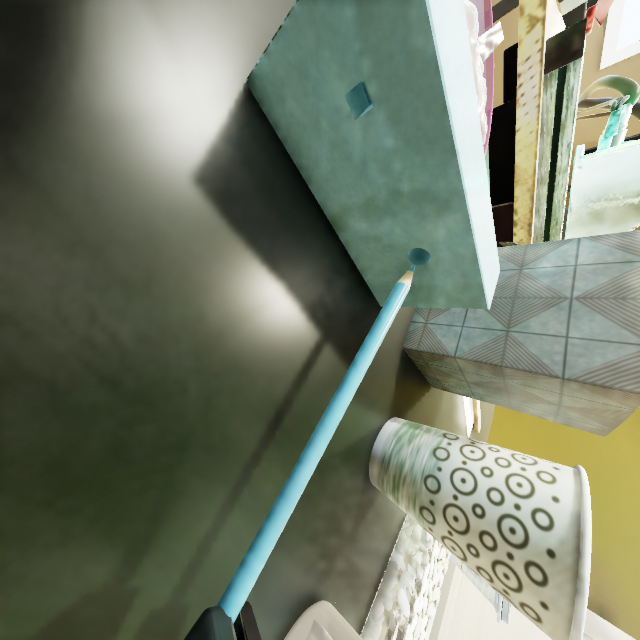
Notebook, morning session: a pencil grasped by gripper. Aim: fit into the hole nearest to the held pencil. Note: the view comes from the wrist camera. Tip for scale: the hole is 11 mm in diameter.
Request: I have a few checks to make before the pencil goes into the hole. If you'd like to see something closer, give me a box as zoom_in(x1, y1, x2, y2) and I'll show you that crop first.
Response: zoom_in(360, 220, 460, 320)
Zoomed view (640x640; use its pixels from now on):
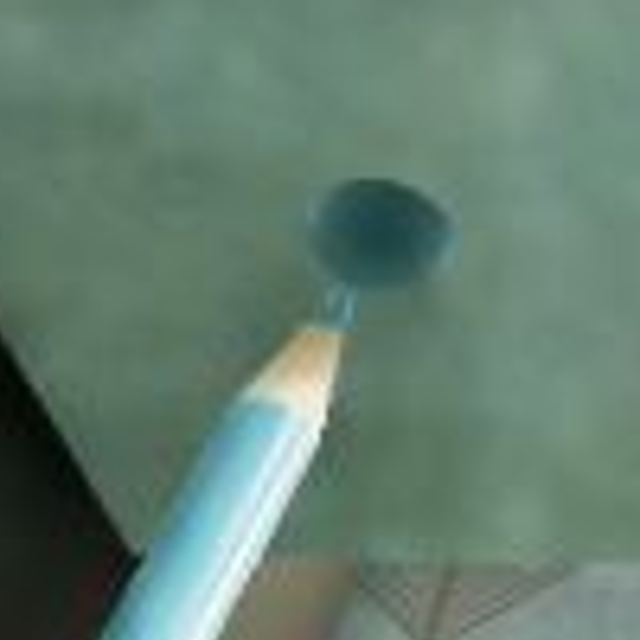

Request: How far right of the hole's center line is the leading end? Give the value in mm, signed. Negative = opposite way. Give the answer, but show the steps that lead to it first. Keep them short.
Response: Leading end at (347, 288), hole at (377, 236)
Gap along the axis ≈ 6.1 mm
Pushed straight in, it lands at (372, 236)
Its miss has a component of 4.3 px left
Scale that way ≈ 13.18 px/mm
Offset = 4.3 / 13.18 = 0.3 mm
Answer: -0.3

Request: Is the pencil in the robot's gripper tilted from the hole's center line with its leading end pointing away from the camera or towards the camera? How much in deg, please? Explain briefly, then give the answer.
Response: If it were straight, the pencil would be seen about 45° from end-on
It's seen about 51° from end-on
Its tail end leans 51 - 45 = 6° away from the camera, so its leading end points towards the camera
Answer: 6° towards

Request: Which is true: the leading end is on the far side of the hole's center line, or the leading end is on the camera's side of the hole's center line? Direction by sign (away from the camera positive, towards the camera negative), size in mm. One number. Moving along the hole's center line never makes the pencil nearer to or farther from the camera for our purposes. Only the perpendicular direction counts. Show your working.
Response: Leading end at (347, 288), hole at (377, 236)
Gap along the axis ≈ 6.1 mm
Pushed straight in, it lands at (372, 236)
Its miss has a component of 1.7 px away from the camera
Scale that way ≈ 9.95 px/mm
Offset = 1.7 / 9.95 = 0.2 mm
Answer: 0.2

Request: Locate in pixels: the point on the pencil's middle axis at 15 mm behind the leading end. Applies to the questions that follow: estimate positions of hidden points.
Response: (267, 436)

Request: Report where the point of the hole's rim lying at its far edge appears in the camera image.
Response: (354, 284)

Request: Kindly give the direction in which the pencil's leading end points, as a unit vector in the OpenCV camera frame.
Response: [0.52, -0.80, 0.30]

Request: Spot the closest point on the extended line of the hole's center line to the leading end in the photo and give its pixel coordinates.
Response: (351, 288)

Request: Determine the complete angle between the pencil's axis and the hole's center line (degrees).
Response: 5
